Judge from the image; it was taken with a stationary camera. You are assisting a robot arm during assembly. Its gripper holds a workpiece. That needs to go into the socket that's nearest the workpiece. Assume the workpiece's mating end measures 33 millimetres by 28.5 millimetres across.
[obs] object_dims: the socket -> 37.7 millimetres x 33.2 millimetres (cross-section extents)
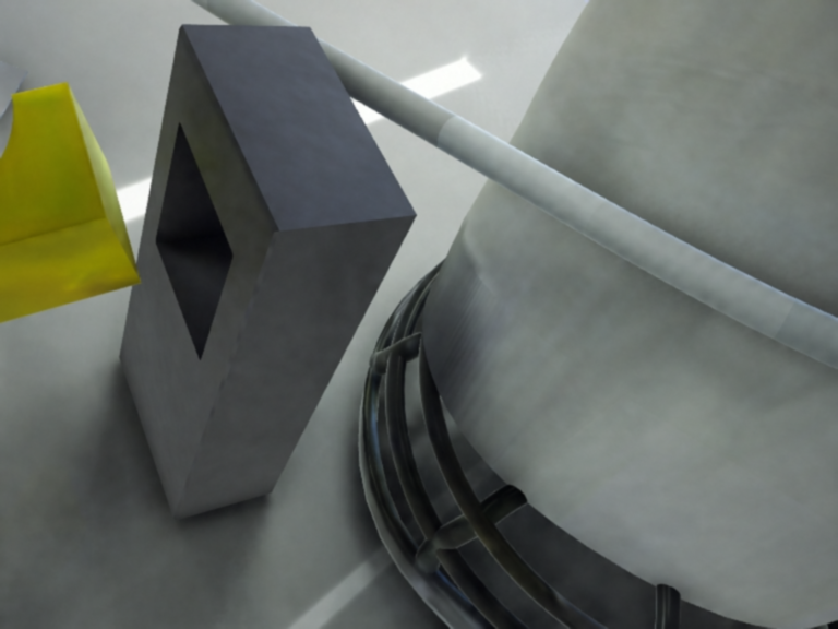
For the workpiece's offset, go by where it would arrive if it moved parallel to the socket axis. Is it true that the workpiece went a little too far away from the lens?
Yes
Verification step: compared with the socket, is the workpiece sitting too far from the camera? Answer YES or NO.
YES
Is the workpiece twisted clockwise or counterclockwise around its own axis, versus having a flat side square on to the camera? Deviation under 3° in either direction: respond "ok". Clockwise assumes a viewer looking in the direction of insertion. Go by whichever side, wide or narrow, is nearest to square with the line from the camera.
counterclockwise
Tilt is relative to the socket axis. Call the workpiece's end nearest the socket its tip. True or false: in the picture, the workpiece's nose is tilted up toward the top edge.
True
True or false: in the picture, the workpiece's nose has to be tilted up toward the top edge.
False
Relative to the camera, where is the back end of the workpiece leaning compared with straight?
Away from the camera
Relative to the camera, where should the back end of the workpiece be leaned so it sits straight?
Toward the camera
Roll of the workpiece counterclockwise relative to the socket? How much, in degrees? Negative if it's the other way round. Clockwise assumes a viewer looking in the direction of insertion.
-11
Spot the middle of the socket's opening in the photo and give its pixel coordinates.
(190, 245)
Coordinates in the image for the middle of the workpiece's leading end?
(108, 188)
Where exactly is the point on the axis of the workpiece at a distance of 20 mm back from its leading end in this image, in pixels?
(3, 215)
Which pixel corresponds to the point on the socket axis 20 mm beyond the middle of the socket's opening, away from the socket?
(89, 257)
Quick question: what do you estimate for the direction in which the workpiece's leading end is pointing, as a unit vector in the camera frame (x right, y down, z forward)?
[0.94, -0.29, 0.20]
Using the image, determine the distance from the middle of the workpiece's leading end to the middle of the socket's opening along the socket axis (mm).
14.1 mm
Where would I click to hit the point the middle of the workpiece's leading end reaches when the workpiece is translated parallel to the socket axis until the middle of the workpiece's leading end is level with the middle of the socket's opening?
(178, 183)
